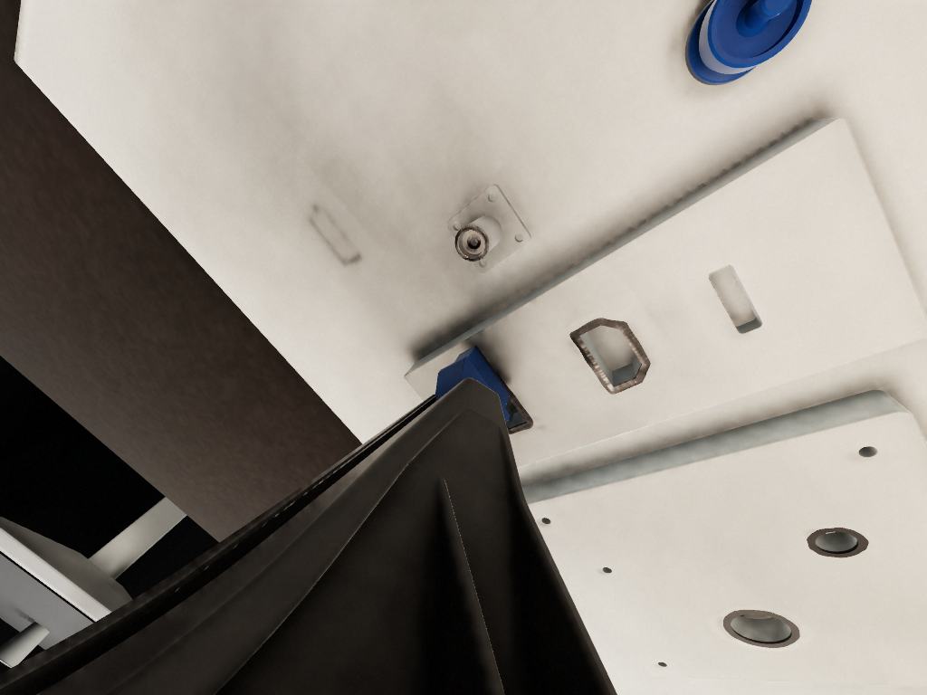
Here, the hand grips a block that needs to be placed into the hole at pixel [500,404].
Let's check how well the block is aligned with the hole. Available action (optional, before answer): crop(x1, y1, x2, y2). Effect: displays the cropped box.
crop(370, 250, 620, 500)
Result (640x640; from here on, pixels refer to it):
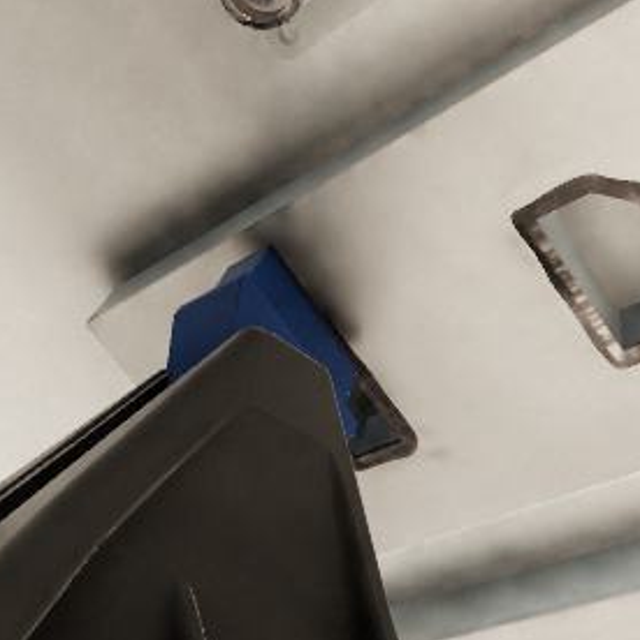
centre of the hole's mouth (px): (334, 394)
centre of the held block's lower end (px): (294, 316)
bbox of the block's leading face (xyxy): [228, 243, 360, 384]
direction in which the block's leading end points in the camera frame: [0.32, -0.45, 0.83]
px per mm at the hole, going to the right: 8.1
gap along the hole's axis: 2.5 mm
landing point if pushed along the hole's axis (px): (299, 305)
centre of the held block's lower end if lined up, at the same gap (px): (329, 406)
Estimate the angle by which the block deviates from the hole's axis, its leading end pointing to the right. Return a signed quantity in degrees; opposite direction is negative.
1
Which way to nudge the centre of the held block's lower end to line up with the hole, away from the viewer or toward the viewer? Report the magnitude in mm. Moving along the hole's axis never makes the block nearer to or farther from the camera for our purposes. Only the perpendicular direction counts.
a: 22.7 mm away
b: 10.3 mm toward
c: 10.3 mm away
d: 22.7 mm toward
c
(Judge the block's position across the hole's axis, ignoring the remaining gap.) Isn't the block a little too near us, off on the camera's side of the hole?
Yes
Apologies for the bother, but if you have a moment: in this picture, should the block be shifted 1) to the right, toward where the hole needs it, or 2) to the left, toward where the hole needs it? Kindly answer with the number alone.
1
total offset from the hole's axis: 13.1 mm
